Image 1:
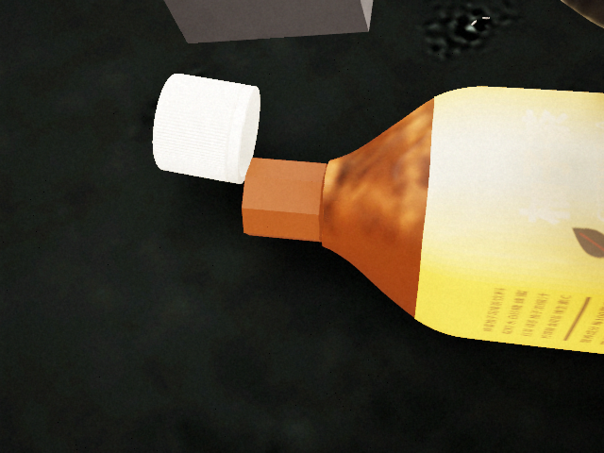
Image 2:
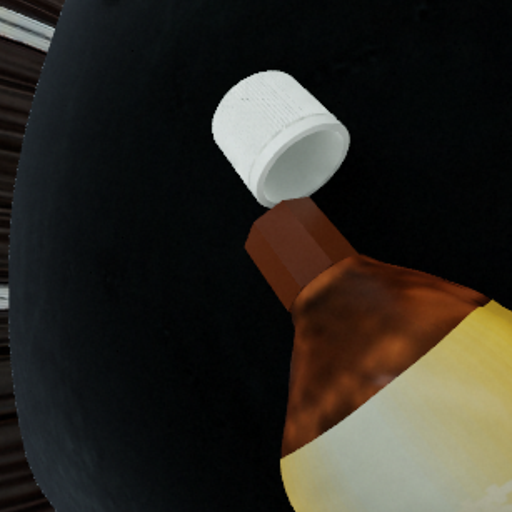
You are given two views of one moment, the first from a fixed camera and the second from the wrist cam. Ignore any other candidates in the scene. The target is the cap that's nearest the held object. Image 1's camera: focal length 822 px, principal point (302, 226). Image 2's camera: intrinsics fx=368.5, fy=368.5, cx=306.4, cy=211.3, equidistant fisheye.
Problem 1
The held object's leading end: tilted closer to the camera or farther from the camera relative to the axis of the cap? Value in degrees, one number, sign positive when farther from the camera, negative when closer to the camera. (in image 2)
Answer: 6

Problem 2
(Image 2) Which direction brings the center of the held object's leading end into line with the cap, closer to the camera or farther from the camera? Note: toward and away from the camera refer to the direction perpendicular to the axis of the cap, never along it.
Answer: closer

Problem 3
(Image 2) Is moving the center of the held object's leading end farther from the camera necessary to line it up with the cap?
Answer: no
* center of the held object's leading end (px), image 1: (250, 196)
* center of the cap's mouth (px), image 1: (249, 135)
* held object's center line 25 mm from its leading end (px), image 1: (335, 204)
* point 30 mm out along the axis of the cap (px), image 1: (348, 153)
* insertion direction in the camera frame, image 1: [-0.98, -0.18, 0.08]
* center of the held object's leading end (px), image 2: (281, 228)
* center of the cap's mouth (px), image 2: (305, 168)
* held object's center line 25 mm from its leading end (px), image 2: (335, 297)
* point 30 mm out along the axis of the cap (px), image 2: (381, 257)
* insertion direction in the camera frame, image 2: [-0.57, -0.71, 0.41]
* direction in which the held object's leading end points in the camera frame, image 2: [-0.56, -0.66, 0.50]
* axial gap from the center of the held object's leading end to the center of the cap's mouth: 4.2 mm
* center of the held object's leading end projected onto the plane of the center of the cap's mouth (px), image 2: (273, 217)
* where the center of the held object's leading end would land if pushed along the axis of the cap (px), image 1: (236, 194)
